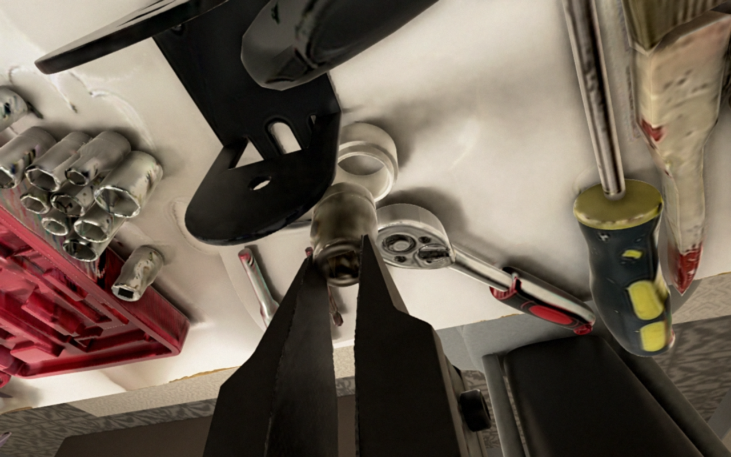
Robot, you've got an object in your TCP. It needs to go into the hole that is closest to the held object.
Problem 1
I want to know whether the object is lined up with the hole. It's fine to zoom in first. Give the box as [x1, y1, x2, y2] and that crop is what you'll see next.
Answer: [190, 60, 460, 330]
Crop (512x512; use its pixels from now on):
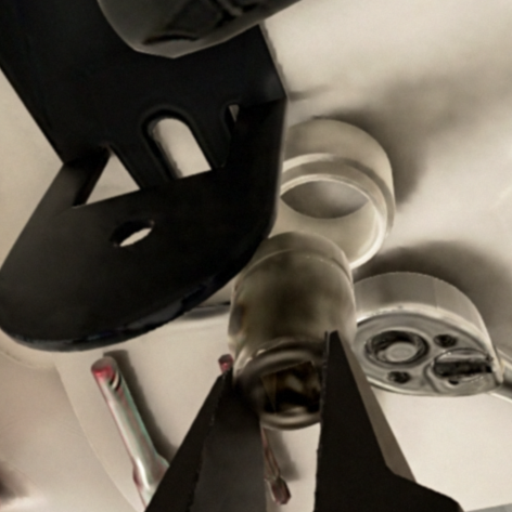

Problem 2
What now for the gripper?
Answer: Tilt the object's rear end 4.3° to the left, pivoting on its leading end. Shift the object 4.8 mm to the right and 8.3 mm away from the viewer. Then guide it straight in.
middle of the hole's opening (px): (323, 226)
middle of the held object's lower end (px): (293, 283)
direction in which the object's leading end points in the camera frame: [-0.07, -0.67, 0.74]
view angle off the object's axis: 39.4°
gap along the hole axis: 27.6 mm
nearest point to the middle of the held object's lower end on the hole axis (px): (321, 324)
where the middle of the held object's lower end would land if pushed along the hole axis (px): (299, 187)
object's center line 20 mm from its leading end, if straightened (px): (286, 380)
